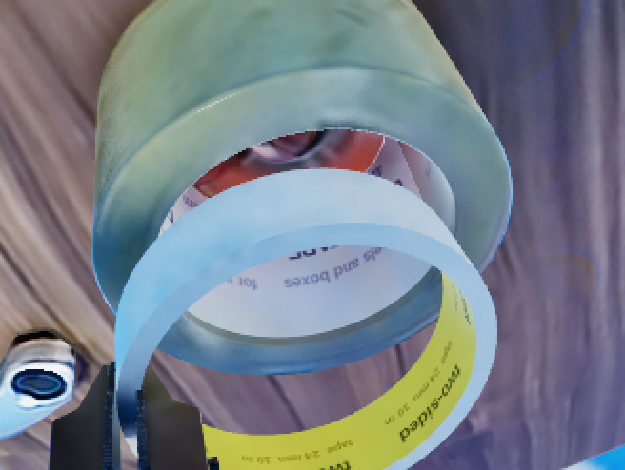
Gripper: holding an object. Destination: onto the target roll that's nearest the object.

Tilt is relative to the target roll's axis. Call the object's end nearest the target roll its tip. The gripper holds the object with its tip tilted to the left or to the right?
The tip is tilted to the left.
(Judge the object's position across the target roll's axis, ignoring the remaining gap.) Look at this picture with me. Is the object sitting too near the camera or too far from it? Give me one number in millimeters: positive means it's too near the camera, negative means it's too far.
-11.0 mm
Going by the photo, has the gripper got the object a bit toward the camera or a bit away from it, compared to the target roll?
A bit away from the camera, 11.0 mm.
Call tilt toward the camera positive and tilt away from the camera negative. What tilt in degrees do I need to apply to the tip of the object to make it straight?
+12°
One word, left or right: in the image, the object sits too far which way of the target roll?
left
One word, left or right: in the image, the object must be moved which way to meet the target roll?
right
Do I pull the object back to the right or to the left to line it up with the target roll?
right
